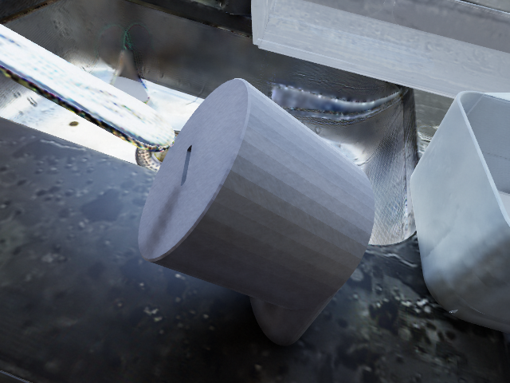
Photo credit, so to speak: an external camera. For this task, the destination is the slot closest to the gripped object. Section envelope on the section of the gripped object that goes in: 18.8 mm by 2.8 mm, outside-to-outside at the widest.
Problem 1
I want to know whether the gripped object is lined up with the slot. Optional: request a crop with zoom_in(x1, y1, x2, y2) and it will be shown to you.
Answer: zoom_in(0, 30, 280, 310)
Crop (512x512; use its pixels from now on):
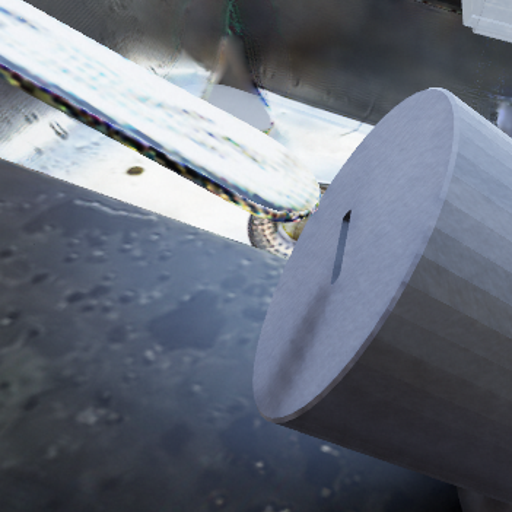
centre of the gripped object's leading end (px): [318, 206]
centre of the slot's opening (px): [341, 245]
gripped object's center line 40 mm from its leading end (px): [83, 76]
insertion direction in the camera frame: [0.76, 0.42, 0.49]
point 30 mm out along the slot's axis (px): [184, 161]
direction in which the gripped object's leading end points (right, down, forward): [0.80, 0.44, 0.41]
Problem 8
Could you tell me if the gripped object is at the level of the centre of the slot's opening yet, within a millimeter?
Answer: no
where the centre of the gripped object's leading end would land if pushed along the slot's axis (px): [355, 226]
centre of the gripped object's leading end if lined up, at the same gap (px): [304, 225]
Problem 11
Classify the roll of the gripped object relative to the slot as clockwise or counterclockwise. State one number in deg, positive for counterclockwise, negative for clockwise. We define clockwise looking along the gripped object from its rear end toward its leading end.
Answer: -1
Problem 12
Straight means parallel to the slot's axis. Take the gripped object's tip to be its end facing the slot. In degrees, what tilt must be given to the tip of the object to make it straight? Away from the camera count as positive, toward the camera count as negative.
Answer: +5°
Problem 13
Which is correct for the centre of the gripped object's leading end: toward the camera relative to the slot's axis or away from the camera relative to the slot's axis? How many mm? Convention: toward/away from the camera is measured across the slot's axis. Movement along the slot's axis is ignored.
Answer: toward, 2.3 mm
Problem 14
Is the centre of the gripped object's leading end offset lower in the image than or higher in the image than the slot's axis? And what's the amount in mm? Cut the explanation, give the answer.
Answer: higher, 4.4 mm
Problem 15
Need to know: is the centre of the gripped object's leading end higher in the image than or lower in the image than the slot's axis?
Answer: higher
